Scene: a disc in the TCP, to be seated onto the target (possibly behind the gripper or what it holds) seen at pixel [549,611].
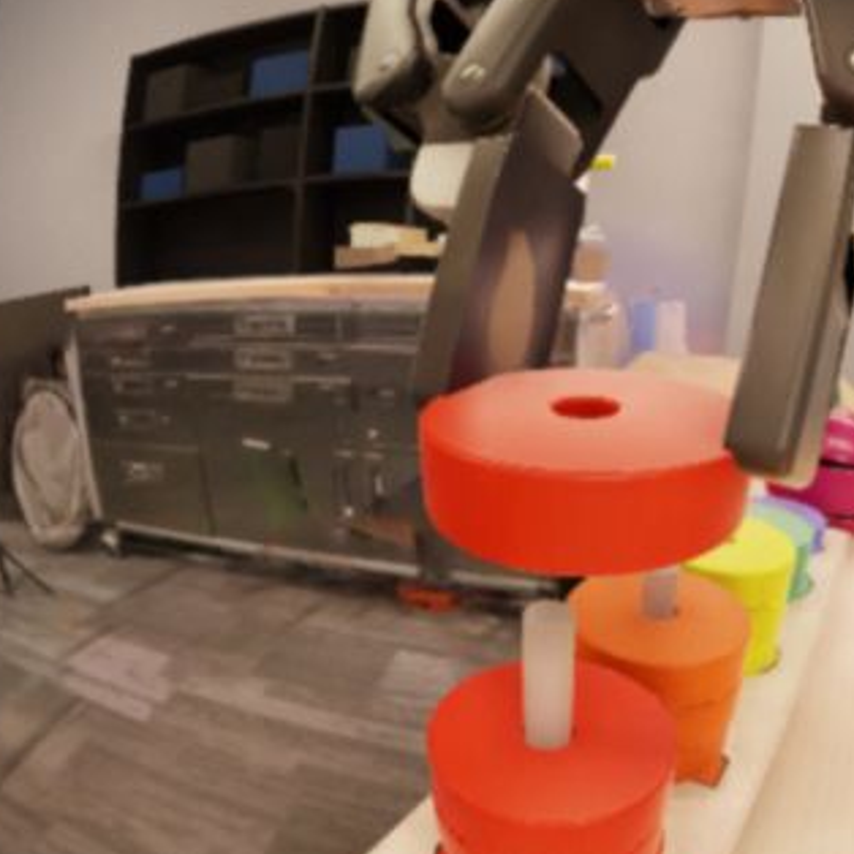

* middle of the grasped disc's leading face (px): (586, 492)
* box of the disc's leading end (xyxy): [425, 437, 745, 579]
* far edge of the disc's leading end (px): (586, 437)
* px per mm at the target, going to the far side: 4.1
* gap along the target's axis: 17.1 mm
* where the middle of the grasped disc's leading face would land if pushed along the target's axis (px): (579, 619)
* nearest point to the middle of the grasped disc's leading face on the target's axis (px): (553, 486)
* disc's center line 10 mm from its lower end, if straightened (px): (592, 408)
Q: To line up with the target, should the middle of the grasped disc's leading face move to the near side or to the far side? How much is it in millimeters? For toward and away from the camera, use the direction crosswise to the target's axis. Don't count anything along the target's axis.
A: 1.5 mm to the far side
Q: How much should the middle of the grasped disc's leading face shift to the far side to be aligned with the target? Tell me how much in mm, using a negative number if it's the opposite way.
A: 1.5
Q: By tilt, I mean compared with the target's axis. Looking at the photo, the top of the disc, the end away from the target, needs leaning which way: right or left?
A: right
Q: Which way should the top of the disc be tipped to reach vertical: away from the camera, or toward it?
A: away
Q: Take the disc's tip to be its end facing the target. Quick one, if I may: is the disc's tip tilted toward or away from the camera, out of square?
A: Away
